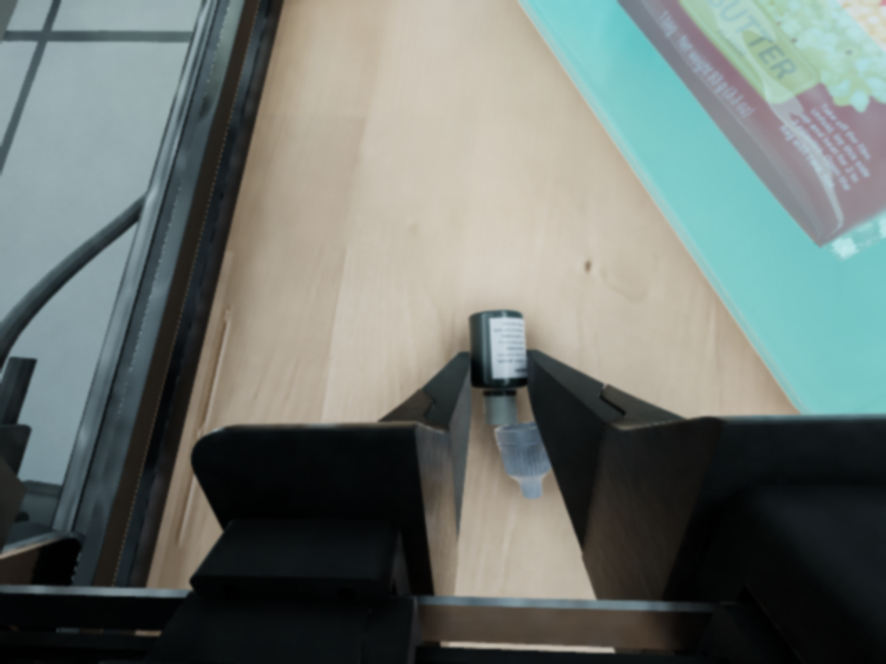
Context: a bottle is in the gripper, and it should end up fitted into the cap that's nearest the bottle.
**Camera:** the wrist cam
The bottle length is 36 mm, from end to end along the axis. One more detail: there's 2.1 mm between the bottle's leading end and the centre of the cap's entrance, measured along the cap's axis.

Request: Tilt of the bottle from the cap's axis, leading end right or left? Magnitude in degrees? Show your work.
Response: Leading end at (500, 422)
30 mm back along its center line: (496, 331)
If it were straight, that would be at (485, 333)
The difference has a component of 10.5 px right
At about 2.95 px/mm, that's 10.5 / 2.95 = 3.6 mm
Its back end leans asin(3.6 / 30) = 7° that way, so its leading end points left
Answer: 7° left
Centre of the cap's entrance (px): (520, 426)
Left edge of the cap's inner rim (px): (498, 429)
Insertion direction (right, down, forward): [0.14, 0.97, -0.18]
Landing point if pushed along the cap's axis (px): (502, 429)
